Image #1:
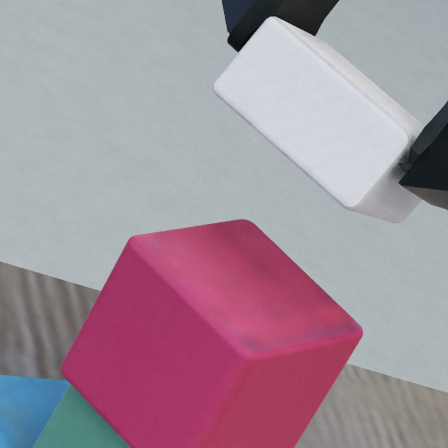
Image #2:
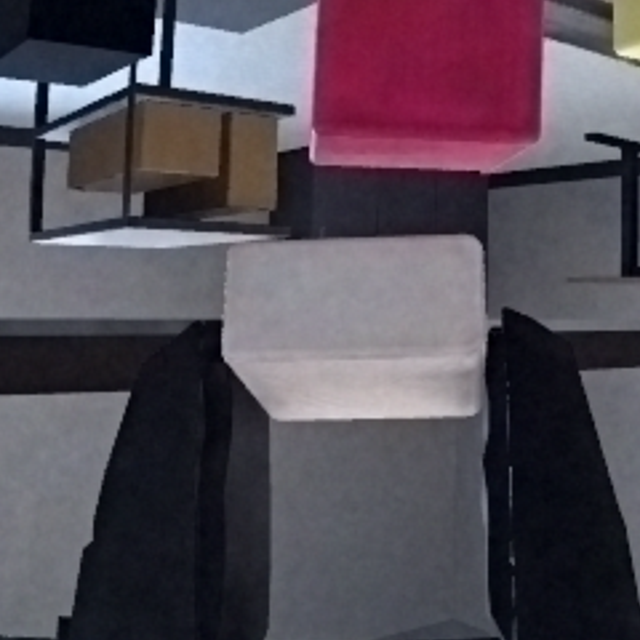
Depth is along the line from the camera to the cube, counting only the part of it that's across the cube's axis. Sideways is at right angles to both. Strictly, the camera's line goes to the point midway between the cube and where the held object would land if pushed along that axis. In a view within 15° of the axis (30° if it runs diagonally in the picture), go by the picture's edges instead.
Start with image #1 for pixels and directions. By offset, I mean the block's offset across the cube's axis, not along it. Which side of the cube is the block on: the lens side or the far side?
the far side

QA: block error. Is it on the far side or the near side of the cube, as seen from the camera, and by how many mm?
Far side, 10.3 mm

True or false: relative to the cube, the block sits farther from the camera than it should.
True

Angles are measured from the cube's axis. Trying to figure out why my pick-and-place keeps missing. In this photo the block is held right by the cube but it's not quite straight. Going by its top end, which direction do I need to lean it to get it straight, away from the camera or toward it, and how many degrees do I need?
Toward the camera, 19.1°

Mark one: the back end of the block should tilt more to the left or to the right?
left

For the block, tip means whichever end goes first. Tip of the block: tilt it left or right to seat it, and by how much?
Right by 8.9°

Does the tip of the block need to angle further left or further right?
Further right
